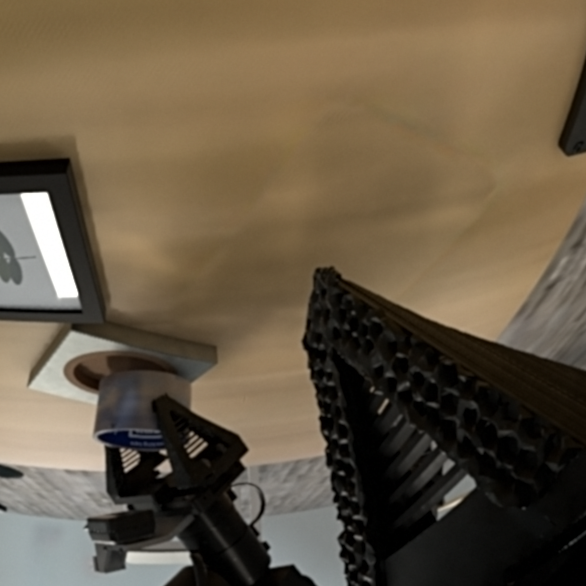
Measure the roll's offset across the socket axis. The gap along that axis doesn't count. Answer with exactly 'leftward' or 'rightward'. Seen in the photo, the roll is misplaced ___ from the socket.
rightward
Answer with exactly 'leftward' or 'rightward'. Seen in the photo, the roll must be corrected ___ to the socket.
leftward
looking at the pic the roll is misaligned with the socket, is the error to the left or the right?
to the right
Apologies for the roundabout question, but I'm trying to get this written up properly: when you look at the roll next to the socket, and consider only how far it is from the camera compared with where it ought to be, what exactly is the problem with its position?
It's too far from the camera
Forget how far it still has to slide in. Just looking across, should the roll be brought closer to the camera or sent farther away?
closer
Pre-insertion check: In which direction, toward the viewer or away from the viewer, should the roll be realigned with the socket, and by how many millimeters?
Toward the viewer, 12 mm
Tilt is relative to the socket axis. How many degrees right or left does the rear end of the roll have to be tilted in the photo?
2° right.
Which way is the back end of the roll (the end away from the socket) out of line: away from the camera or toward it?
Away from the camera
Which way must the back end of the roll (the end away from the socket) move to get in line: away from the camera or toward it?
Toward it
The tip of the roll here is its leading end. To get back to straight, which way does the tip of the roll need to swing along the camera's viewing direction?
Away from the camera
